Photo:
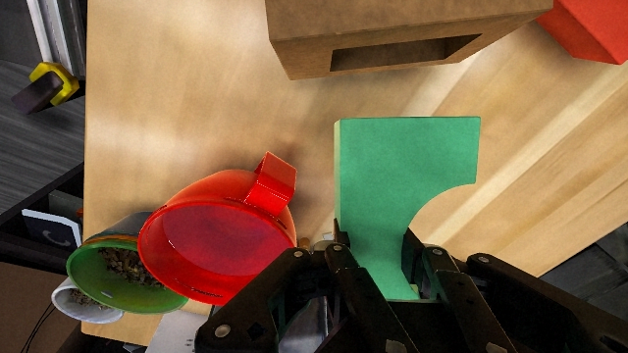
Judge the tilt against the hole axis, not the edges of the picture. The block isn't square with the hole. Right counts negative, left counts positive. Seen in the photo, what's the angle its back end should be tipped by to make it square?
-5°

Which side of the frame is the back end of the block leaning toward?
Left
